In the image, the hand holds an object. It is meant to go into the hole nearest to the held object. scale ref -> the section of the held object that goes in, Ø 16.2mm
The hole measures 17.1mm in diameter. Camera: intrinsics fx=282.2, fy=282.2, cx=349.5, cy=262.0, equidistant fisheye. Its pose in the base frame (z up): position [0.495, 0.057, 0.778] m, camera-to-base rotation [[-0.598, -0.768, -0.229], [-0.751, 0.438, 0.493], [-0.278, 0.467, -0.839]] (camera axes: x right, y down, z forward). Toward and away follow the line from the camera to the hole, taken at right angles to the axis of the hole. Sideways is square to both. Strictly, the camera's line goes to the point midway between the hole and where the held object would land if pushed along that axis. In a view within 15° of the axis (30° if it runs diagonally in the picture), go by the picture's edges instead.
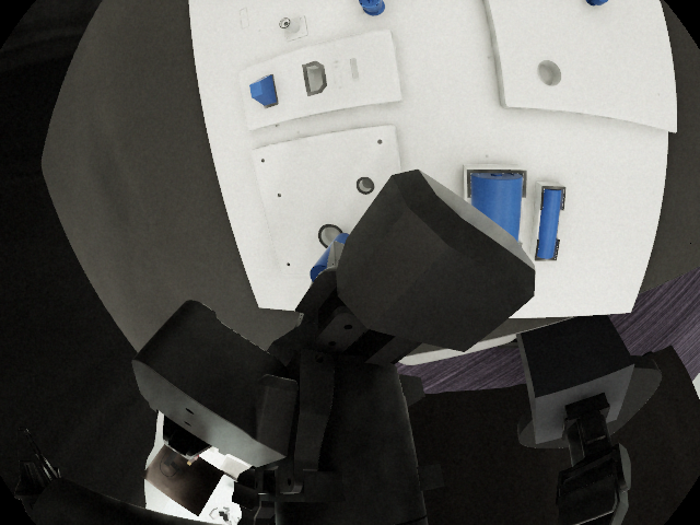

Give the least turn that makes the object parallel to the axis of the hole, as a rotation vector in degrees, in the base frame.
[0, 0, 0]
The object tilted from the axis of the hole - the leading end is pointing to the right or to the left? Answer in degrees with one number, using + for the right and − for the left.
0
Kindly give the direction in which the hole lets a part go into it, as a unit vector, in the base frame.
[0.00, 0.00, -1.00]
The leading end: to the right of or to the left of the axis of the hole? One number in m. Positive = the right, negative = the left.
0.010
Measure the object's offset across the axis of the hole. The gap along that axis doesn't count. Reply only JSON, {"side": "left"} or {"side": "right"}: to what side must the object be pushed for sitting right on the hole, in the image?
{"side": "left"}
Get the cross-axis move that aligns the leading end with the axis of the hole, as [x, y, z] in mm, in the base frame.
[8.4, 8.4, 0.0]
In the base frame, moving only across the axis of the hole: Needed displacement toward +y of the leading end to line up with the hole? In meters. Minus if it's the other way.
0.008
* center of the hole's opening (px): (331, 237)
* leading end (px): (345, 242)
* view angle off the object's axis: 30°
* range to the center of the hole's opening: 21.6 cm
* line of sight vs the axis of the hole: 31°
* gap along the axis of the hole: 0.003 m
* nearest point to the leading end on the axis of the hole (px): (330, 239)
